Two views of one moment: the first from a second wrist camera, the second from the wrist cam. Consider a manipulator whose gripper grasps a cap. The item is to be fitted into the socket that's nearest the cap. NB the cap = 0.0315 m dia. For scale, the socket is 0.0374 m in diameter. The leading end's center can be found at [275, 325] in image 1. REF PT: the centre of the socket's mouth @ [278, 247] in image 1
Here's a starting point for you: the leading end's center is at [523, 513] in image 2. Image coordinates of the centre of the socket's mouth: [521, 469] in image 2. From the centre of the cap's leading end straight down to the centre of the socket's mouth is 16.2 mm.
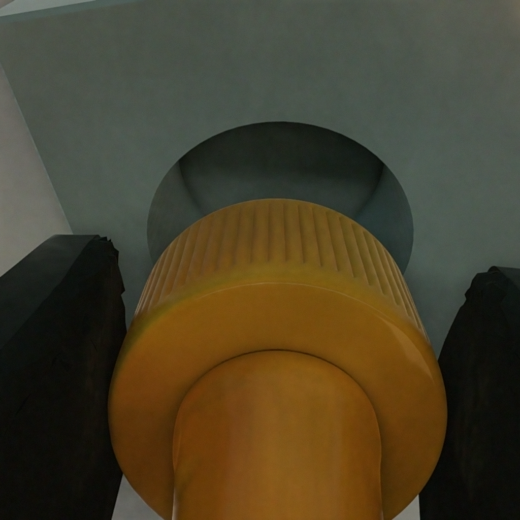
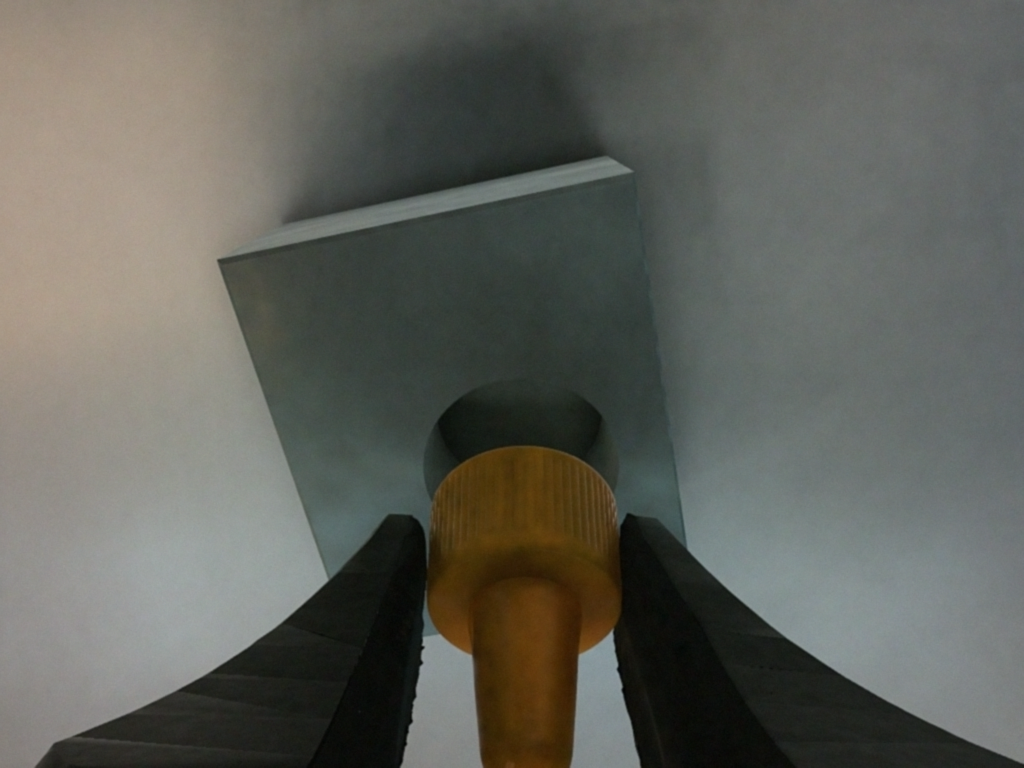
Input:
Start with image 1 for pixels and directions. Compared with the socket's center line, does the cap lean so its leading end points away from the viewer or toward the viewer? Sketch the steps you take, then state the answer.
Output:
Leading end at [275, 325]
20 mm back along its center line: [276, 435]
If it were straight, that would be at [271, 478]
The difference has a component of 36.0 px toward the viewer
At about 6.83 px/mm, that's 36.0 / 6.83 = 5.3 mm
Its tail end leans asin(5.3 / 20) = 15° that way, so its leading end points away from the viewer
=> Away
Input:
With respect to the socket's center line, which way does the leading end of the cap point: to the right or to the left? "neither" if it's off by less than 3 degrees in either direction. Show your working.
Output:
Leading end at [275, 325]
20 mm back along its center line: [276, 435]
If it were straight, that would be at [271, 478]
The difference has a component of 4.0 px to the right
At about 11.45 px/mm, that's 4.0 / 11.45 = 0.3 mm
Its tail end leans asin(0.3 / 20) = 1° that way, so its leading end points to the left
=> neither
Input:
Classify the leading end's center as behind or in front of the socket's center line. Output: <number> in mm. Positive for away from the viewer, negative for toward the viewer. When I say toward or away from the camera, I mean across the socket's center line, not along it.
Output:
0.0
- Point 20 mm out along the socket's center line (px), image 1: [276, 348]
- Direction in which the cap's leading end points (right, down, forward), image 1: [0.02, -0.36, 0.93]
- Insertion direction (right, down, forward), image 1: [0.04, -0.59, 0.81]
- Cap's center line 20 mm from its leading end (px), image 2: [524, 611]
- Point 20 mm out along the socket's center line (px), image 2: [522, 525]
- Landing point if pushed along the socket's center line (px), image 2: [522, 469]
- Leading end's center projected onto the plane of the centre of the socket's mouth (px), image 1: [277, 247]
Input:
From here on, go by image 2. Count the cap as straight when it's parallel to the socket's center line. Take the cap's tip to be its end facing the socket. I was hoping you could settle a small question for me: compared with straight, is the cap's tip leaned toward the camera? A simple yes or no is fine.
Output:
Yes
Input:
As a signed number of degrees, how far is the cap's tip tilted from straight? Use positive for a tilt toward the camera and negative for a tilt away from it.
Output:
+15°
